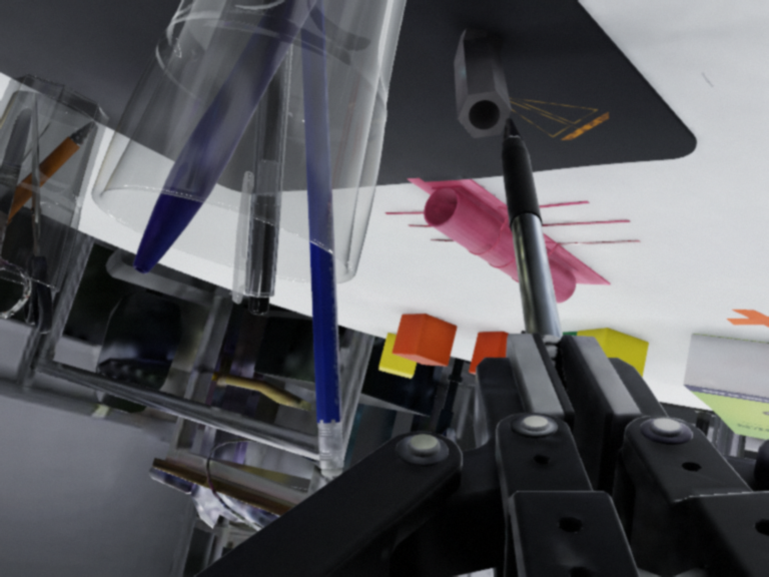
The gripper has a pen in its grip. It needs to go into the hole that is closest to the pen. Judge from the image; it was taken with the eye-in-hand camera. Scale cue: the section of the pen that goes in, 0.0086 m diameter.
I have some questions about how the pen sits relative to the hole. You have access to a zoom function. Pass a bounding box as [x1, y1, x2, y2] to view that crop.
[430, 60, 560, 190]
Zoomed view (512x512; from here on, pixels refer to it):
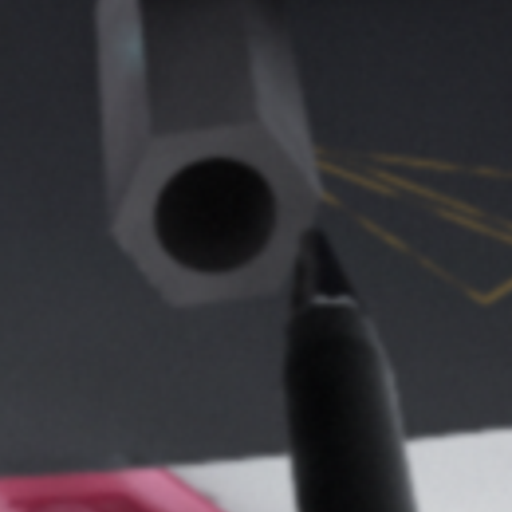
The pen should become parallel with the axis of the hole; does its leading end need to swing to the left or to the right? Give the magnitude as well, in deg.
1° left
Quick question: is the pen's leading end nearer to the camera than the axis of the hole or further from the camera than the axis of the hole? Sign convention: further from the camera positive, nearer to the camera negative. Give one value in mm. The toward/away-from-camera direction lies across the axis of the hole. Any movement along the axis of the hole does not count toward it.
3.0
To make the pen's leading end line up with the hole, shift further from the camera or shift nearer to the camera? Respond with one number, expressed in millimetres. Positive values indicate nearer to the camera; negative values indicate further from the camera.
3.0
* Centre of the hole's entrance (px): [215, 216]
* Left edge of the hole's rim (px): [154, 228]
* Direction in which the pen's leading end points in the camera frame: [0.06, -0.58, 0.81]
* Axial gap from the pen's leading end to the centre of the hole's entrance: 1.8 mm
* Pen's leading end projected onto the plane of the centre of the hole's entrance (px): [310, 231]
